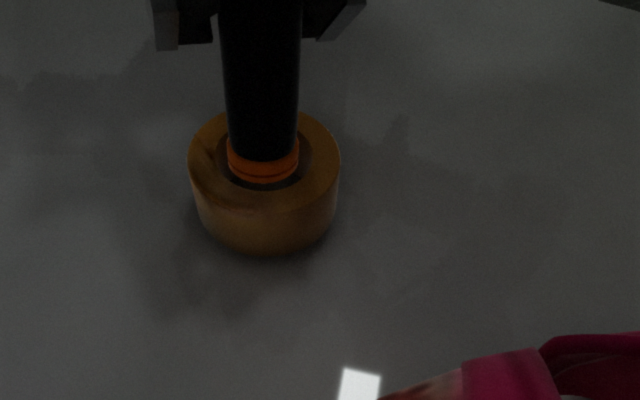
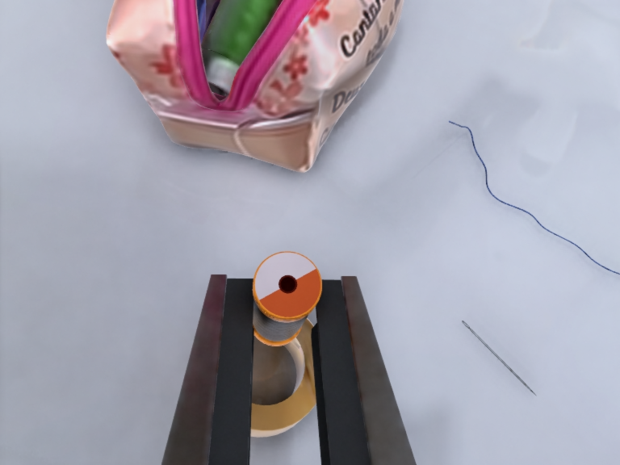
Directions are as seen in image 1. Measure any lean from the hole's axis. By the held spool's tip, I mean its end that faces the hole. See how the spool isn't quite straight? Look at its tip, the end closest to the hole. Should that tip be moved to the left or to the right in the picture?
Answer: Right

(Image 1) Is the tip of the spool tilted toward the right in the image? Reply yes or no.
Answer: no

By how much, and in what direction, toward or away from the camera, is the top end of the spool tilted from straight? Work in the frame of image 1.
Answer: 6° away from the camera

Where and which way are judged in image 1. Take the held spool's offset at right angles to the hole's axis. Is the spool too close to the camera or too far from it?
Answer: Too close
